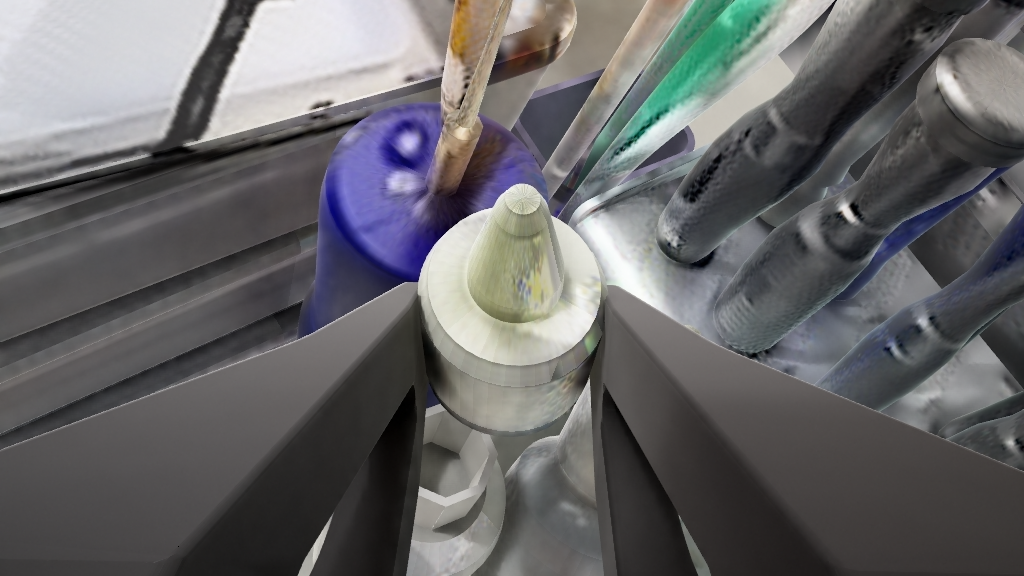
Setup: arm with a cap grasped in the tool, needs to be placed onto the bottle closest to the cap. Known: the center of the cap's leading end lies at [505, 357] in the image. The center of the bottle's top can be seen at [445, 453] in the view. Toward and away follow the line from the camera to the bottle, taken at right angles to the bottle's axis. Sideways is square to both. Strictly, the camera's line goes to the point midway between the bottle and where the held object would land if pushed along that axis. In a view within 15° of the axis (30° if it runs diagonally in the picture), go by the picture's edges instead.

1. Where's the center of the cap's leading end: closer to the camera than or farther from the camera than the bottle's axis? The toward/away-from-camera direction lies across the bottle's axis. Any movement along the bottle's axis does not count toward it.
Farther
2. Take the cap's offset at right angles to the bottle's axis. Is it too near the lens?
No
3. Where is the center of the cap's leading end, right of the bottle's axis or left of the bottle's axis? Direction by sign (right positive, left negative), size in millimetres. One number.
1.3
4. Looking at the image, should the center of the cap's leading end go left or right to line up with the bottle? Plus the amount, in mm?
Left, 1.3 mm
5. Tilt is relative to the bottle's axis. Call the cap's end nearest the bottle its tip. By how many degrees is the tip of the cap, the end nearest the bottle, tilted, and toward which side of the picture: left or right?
10° to the right
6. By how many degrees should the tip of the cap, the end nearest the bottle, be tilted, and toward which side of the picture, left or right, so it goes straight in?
10° to the left
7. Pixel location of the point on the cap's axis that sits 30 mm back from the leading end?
[512, 243]
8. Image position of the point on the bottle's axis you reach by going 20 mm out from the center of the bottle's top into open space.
[465, 414]
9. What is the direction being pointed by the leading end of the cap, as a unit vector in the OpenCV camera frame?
[-0.03, 0.47, 0.88]
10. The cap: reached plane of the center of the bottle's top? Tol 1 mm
No
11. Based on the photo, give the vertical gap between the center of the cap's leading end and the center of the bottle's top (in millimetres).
36.9 mm
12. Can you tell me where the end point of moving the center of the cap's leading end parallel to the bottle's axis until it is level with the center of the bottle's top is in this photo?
[460, 440]
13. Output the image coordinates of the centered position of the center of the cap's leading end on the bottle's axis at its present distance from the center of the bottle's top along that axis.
[487, 372]
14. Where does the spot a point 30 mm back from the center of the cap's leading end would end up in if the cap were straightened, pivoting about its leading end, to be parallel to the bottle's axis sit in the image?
[566, 248]
